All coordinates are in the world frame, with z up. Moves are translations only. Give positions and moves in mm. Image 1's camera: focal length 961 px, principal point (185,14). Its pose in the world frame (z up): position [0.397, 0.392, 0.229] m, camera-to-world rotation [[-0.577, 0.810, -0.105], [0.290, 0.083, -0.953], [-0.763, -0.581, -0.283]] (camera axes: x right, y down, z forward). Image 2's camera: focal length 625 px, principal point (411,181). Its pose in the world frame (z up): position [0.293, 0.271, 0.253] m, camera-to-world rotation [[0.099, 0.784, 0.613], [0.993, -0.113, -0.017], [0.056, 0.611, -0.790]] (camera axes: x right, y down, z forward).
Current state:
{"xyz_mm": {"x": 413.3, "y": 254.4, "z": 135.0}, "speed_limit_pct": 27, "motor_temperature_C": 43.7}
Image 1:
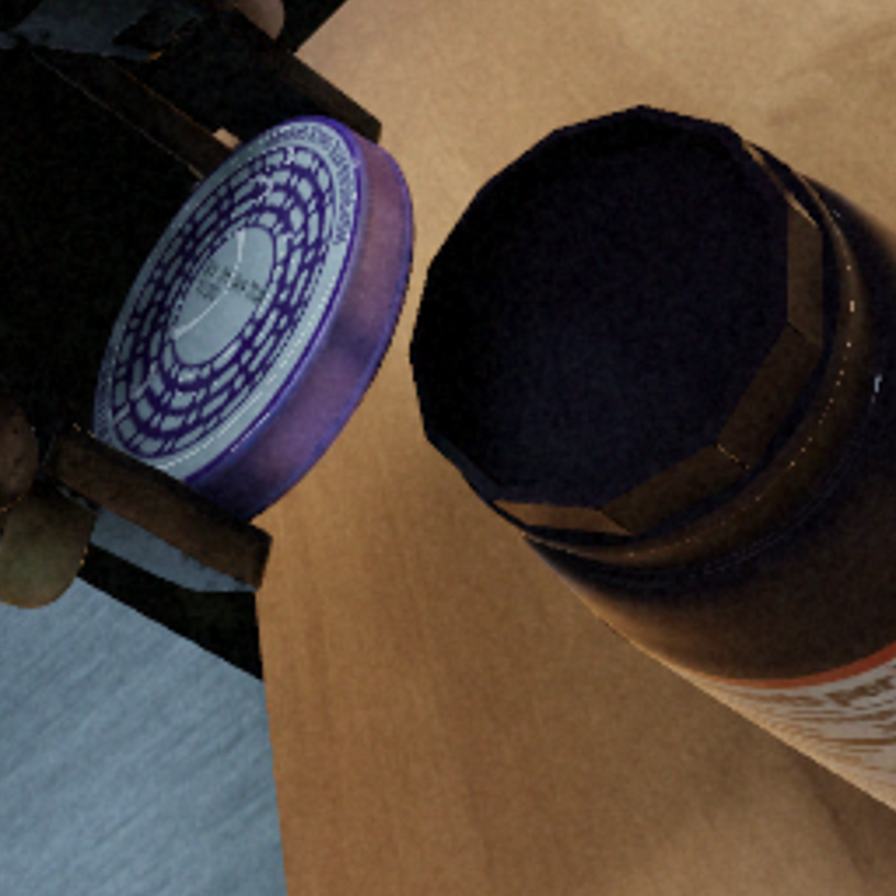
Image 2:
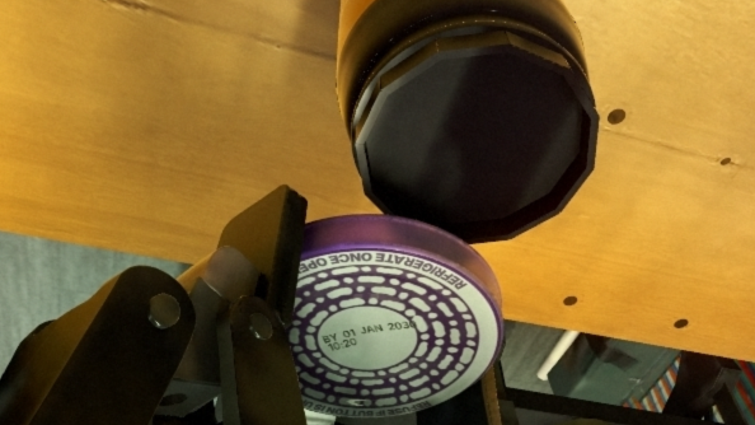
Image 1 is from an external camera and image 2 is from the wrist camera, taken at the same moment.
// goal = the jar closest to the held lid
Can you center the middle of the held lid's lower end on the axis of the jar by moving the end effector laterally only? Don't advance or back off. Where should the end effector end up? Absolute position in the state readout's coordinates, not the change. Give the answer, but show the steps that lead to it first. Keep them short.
Now at {"x": 413.3, "y": 254.4, "z": 135.0}
Move by {"x": -30.4, "y": 31.4, "z": 0.0}
x: 413.3 - 30.4 = 382.9
y: 254.4 + 31.4 = 285.8
z: 135.0 + 0.0 = 135.0
Final answer: {"x": 382.9, "y": 285.8, "z": 135.0}
